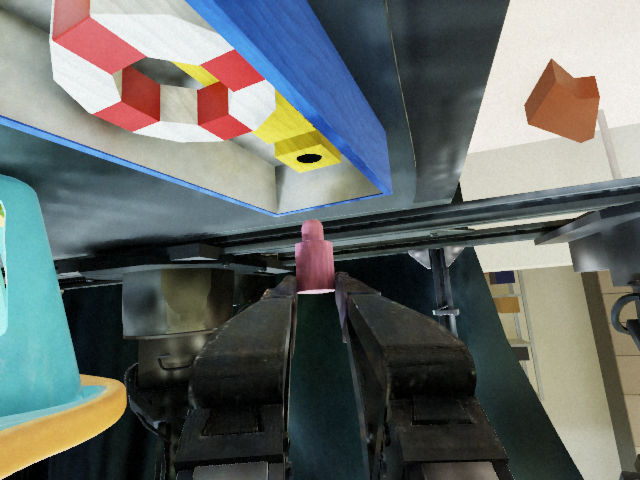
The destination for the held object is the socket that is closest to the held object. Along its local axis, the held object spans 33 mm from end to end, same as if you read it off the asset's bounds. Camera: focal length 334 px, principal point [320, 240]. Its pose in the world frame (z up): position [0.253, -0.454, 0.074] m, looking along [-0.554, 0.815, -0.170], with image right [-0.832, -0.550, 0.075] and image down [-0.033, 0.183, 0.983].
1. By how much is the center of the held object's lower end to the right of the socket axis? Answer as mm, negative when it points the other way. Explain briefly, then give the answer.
Leading end at [311, 221], socket at [309, 160]
Gap along the axis ≈ 24.4 mm
Pushed straight in, it lands at [308, 173]
Its miss has a component of 2.0 px left
Scale that way ≈ 2.16 px/mm
Offset = 2.0 / 2.16 = 0.9 mm
Answer: -0.9
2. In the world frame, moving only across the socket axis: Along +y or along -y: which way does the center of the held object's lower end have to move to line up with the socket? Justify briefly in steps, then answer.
Move right ≈ 0.9 mm, along [-0.84, -0.55, 0.00]
Move to the far side ≈ -15.1 mm, along [-0.55, 0.84, 0.00]
y: 0.9 × -0.55 + -15.1 × 0.84 = -13.2 mm
Answer: -y
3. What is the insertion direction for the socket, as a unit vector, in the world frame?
[0.00, 0.00, -1.00]
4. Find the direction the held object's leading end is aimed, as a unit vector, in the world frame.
[-0.05, 0.06, -1.00]
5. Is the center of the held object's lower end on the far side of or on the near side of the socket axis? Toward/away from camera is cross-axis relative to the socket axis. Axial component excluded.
far side
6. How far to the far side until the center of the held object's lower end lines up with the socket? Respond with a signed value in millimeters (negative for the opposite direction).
-15.1
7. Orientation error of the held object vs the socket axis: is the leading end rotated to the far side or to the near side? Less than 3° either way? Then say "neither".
far side
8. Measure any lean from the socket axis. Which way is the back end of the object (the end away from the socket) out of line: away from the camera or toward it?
Toward it
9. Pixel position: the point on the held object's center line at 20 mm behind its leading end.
[314, 263]
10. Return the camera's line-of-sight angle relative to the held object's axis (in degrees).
73
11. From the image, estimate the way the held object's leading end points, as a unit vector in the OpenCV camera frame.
[-0.07, -0.97, 0.25]
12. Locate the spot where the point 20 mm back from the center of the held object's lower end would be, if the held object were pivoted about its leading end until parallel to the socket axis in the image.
[314, 263]
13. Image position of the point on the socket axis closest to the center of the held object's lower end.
[313, 213]
